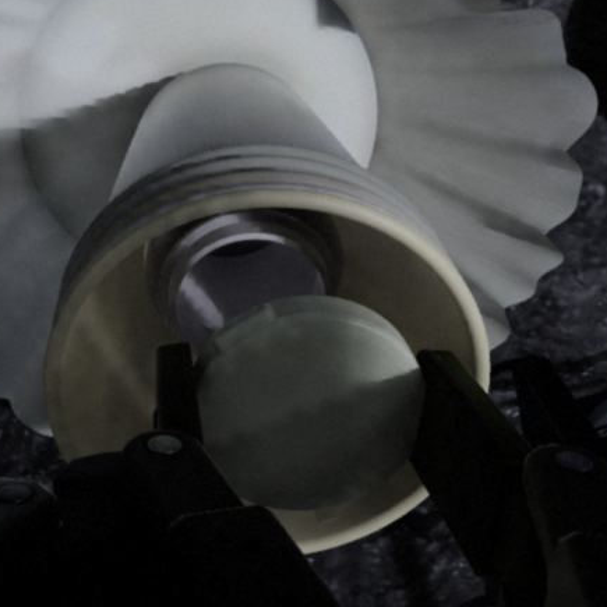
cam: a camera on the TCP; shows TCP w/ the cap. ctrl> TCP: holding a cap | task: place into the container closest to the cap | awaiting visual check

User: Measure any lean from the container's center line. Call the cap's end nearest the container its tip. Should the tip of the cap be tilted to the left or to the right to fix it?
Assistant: The tip should be tilted to the right.
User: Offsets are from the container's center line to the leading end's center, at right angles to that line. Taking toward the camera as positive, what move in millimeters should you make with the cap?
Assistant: -1.1 mm
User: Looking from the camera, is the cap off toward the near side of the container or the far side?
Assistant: Near side
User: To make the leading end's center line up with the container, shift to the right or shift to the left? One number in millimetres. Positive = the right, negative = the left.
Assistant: -6.6
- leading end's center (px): [301, 395]
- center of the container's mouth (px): [266, 395]
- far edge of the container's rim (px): [294, 548]
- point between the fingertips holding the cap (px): [300, 393]
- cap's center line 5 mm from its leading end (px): [306, 411]
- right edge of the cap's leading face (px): [416, 374]
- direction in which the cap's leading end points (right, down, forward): [-0.02, -0.44, 0.90]
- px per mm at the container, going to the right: 5.2
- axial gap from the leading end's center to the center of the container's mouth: 3.1 mm
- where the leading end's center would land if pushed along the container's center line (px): [299, 385]
